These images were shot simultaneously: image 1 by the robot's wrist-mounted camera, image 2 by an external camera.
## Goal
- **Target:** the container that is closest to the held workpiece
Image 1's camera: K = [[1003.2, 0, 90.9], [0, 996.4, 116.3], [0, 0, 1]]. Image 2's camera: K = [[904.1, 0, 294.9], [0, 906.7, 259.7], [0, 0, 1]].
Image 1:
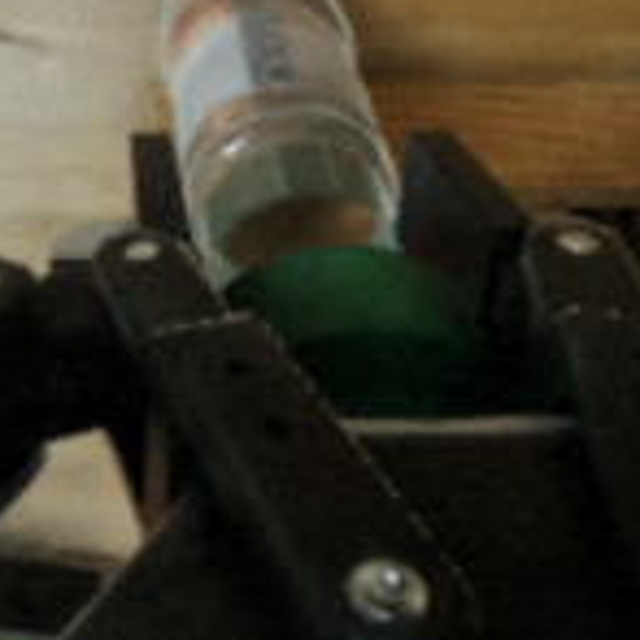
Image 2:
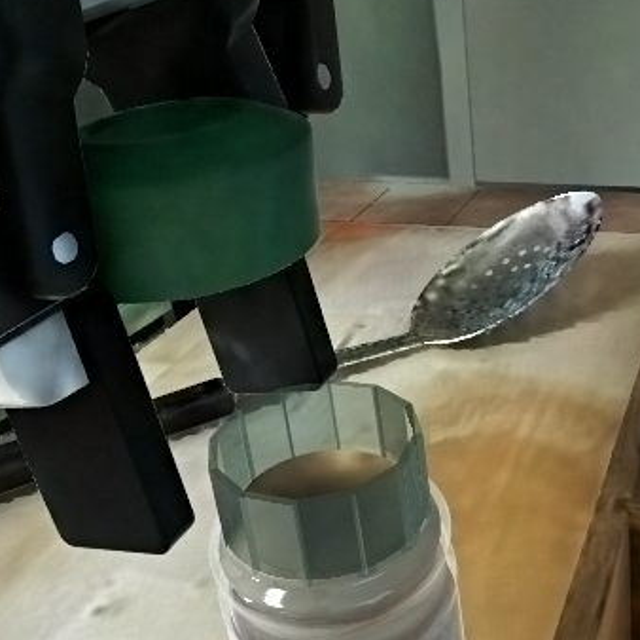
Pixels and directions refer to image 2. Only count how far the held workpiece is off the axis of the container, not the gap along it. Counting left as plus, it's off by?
13.2 mm
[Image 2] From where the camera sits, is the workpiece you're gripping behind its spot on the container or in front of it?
Behind
